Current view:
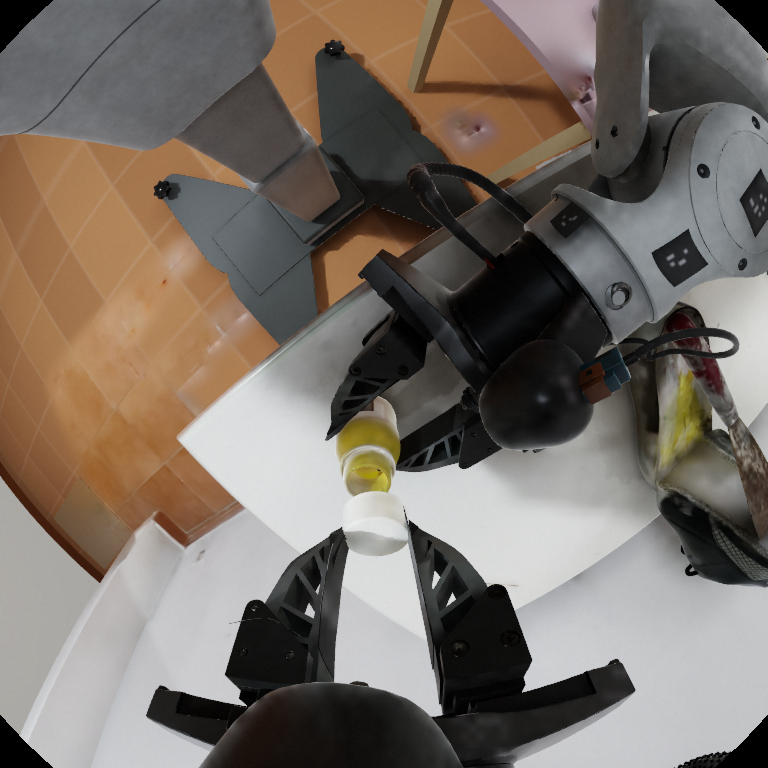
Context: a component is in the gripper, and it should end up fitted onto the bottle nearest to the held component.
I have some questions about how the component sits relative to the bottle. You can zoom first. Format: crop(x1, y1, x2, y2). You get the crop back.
crop(310, 420, 450, 560)
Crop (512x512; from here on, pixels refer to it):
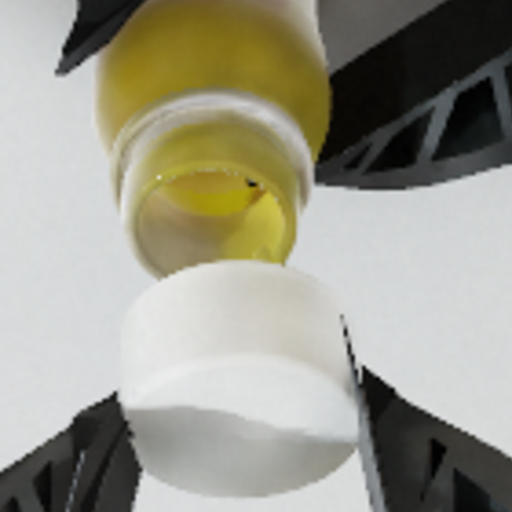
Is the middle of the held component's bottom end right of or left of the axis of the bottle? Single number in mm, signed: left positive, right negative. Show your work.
Leading end at [238, 338], bottle at [216, 237]
Gap along the axis ≈ 22.9 mm
Pushed straight on, it lands at [235, 237]
Its miss has a component of 19.9 px right
Scale that way ≈ 6.75 px/mm
Offset = 19.9 / 6.75 = 2.9 mm
=> -2.9
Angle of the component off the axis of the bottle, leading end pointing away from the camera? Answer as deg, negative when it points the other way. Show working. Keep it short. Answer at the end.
If it were straight, the component would be seen about 42° from end-on
It's seen about 50° from end-on
Its rear end leans 50 - 42 = 8° away from the camera, so its leading end points towards the camera
=> -8
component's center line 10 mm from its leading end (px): [240, 396]
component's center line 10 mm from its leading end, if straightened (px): [240, 389]
